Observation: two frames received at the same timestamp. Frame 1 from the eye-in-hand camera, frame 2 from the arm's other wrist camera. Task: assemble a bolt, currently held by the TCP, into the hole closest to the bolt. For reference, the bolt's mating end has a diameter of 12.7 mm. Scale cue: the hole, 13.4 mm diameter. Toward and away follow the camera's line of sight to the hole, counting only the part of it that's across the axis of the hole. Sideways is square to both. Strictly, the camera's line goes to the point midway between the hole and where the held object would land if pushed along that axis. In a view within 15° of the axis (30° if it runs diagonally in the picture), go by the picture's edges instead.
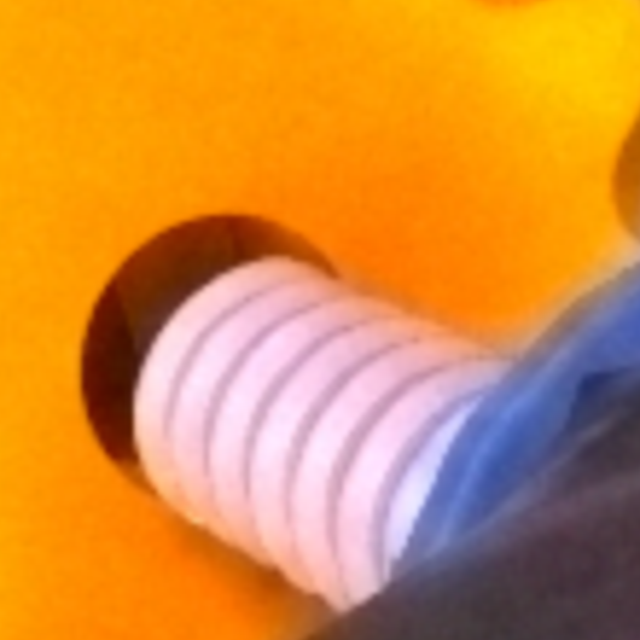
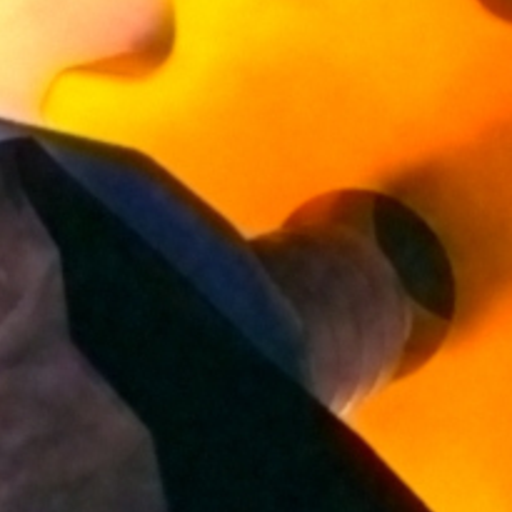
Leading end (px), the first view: x=245, y=374
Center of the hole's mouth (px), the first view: x=222, y=360
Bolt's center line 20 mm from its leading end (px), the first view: x=451, y=481
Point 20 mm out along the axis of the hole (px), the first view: x=390, y=453
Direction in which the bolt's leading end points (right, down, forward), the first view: [-0.44, -0.10, 0.89]
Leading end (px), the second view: x=335, y=300
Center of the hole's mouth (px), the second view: x=358, y=286
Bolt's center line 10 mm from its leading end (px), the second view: x=279, y=322
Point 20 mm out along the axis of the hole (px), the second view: x=232, y=352
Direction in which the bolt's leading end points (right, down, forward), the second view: [0.54, -0.09, 0.84]
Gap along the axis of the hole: 4 mm
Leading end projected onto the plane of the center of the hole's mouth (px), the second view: x=356, y=289
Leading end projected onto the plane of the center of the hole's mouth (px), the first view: x=218, y=358
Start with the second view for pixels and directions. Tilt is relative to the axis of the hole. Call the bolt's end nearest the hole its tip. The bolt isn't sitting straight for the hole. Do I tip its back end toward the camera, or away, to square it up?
Away
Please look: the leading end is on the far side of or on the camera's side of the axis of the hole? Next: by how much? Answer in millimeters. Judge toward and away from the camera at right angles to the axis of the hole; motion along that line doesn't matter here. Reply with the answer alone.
0 mm
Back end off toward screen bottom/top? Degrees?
Toward screen top, 2.2°
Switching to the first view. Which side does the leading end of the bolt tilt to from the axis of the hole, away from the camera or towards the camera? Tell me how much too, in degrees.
Towards, 4.5°
